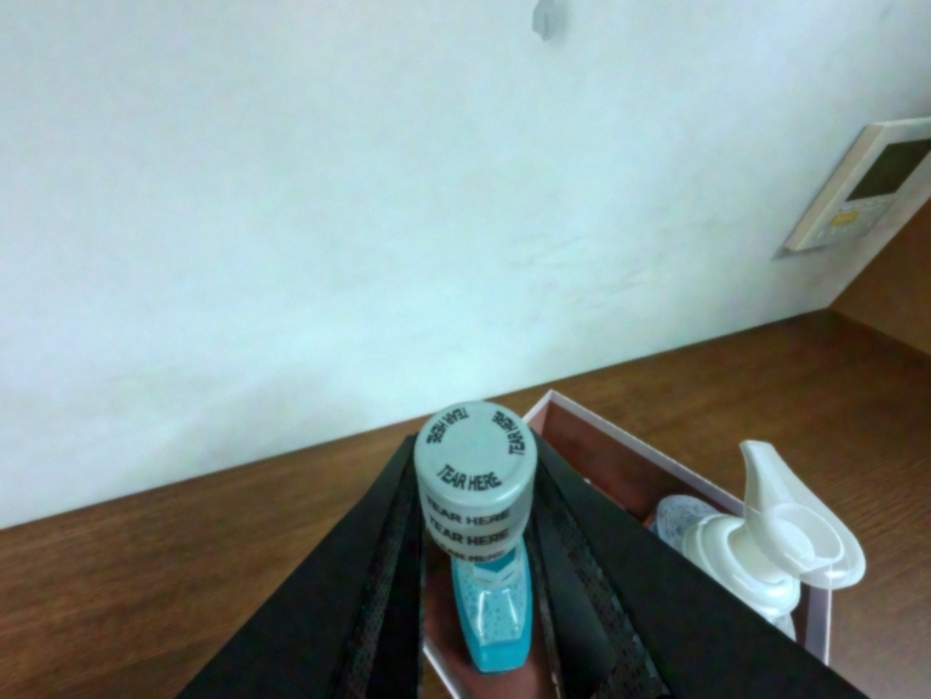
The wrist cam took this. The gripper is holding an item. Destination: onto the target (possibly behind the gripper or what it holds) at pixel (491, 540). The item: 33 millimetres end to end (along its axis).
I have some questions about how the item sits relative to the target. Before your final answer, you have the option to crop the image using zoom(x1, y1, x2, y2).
zoom(320, 409, 610, 699)
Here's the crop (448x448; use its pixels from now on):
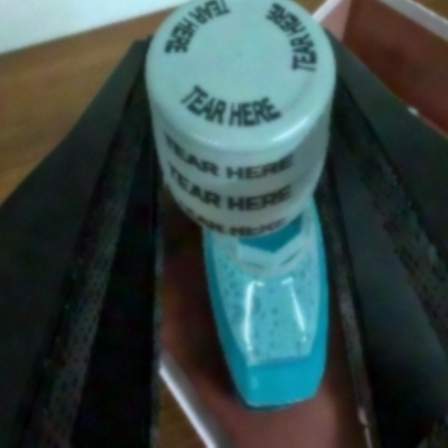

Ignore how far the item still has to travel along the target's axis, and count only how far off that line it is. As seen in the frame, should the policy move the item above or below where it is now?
Above

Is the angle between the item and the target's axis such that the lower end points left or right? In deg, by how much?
0.0 deg

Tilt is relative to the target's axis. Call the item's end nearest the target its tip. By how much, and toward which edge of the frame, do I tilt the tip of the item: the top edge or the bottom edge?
5.0° toward the top edge

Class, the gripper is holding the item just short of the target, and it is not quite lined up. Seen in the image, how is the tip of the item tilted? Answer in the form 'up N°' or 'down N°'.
down 5.0°

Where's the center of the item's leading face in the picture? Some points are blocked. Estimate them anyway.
[241, 149]

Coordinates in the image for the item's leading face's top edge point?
[240, 80]

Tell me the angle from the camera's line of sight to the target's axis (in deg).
15.8 deg

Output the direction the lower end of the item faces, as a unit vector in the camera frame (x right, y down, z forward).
[0.03, 0.80, 0.60]

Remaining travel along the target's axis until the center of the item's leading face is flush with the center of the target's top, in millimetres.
47 mm

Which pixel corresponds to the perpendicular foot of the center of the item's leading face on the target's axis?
[270, 130]

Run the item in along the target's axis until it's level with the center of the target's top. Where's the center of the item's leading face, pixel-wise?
[243, 218]
